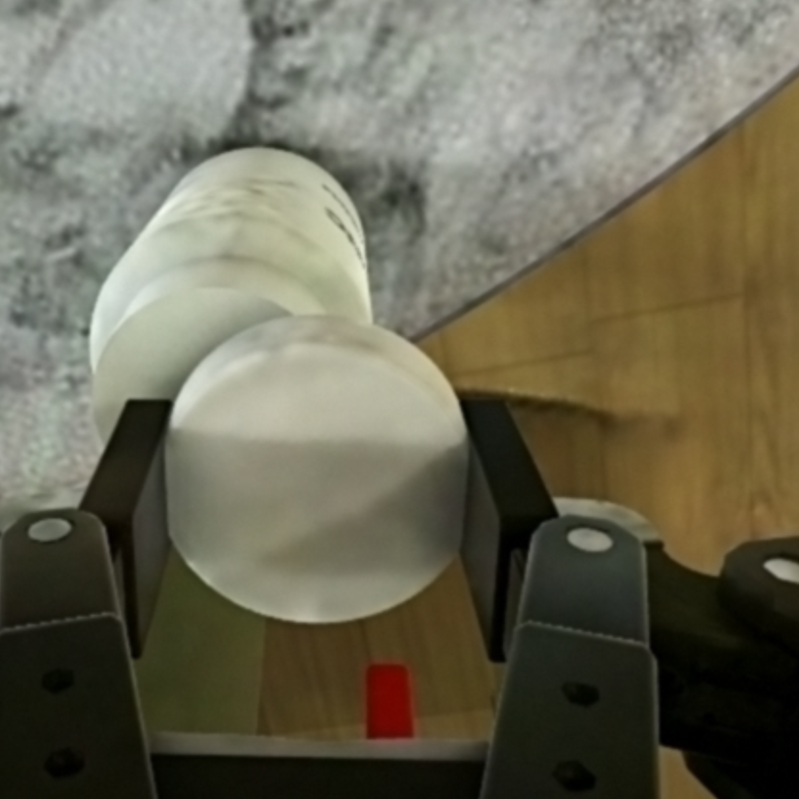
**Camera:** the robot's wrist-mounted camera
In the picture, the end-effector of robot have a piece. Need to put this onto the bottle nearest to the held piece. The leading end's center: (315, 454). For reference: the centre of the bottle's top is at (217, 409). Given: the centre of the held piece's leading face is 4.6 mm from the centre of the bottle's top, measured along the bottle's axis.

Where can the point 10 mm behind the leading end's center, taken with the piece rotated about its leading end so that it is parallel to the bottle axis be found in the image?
(314, 486)
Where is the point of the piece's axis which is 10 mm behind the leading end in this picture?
(315, 486)
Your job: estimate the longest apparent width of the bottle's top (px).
253
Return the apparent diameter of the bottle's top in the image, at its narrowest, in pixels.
226
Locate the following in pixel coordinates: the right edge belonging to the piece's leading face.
(464, 476)
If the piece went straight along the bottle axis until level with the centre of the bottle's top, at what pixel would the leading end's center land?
(316, 441)
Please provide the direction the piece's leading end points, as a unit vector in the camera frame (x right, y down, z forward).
[0.06, -0.42, 0.91]
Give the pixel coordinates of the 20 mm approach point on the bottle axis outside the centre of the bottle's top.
(200, 468)
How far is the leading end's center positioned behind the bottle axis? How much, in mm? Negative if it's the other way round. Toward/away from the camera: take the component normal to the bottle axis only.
+3
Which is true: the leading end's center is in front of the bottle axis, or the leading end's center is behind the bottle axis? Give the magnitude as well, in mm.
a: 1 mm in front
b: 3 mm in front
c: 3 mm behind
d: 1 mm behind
c
